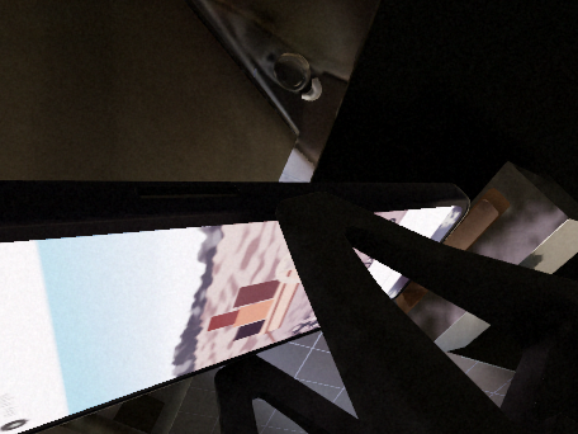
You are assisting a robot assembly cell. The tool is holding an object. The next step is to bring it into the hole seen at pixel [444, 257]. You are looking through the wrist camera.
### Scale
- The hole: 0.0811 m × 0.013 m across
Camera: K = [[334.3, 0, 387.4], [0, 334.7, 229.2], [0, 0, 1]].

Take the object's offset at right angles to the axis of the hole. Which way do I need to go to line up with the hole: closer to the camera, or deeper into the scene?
Deeper into the scene.

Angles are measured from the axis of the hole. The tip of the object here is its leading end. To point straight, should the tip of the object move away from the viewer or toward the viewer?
toward

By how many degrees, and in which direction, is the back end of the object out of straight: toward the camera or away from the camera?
2°, toward the camera

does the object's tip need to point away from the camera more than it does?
no

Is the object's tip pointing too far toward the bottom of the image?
No

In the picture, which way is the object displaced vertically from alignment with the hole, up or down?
Up
